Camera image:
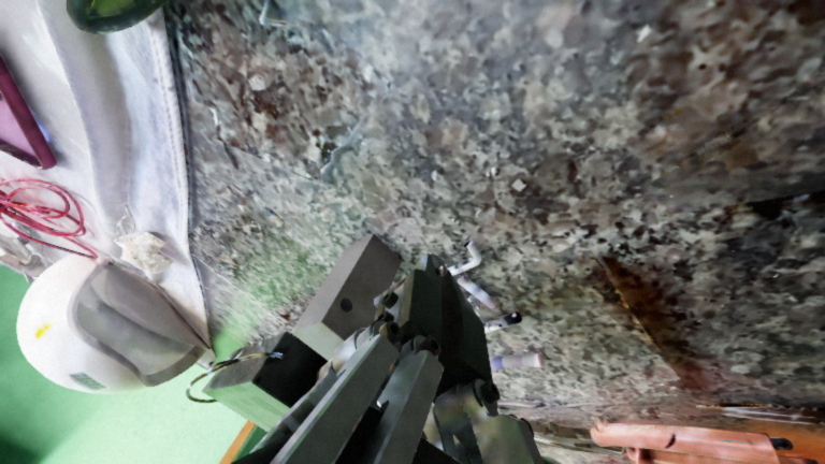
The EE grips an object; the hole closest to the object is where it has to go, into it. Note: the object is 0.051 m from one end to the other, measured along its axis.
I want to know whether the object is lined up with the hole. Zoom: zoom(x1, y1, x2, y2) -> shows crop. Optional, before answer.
zoom(320, 250, 430, 360)
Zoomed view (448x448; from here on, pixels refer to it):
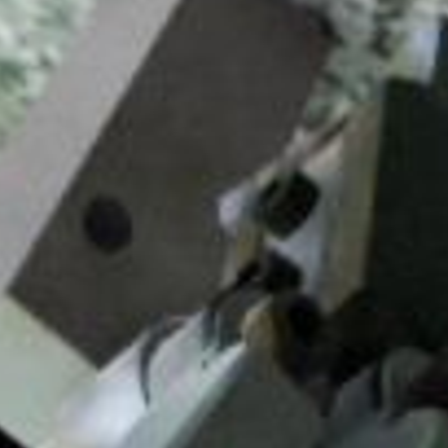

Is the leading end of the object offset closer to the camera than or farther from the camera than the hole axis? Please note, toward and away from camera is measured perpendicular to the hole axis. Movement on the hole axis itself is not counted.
Farther

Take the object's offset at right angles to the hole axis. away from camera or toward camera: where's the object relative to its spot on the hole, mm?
away from camera, 6.8 mm

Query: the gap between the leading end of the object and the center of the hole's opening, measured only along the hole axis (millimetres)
17.9 mm

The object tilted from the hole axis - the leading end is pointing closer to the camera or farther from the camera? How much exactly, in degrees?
Can't tell exactly from this view: probably between 21 degrees closer and 11 degrees farther. I'd look again from closer, or from another side.

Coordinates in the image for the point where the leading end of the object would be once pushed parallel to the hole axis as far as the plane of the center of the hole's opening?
(155, 245)

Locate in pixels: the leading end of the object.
(238, 217)

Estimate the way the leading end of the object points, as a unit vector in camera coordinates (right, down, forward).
[-0.63, 0.51, 0.58]

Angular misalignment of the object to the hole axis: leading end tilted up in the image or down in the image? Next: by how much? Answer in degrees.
Unclear from this view: probably between 11 degrees up and 21 degrees down. I'd look again from closer, or from another side.

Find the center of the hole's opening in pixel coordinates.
(108, 223)

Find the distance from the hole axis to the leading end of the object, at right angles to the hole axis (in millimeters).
8.5 mm
